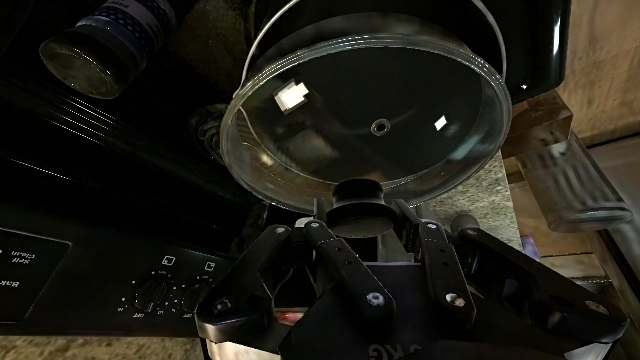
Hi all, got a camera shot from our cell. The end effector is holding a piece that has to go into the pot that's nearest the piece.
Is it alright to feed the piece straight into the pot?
No. Swing the piece's tail end 3° left and 2° toward the camera, pivoting on its leading end. Move the piece 8.1 mm right and 8.2 mm toward the camera. Then guide it straight in.
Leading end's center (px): (352, 140)
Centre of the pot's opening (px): (361, 123)
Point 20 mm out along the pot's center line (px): (361, 140)
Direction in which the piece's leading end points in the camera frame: [0.00, -0.86, 0.51]
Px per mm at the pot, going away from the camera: 0.9
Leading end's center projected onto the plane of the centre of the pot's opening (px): (352, 130)
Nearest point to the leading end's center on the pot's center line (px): (361, 133)
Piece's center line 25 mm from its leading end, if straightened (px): (352, 163)
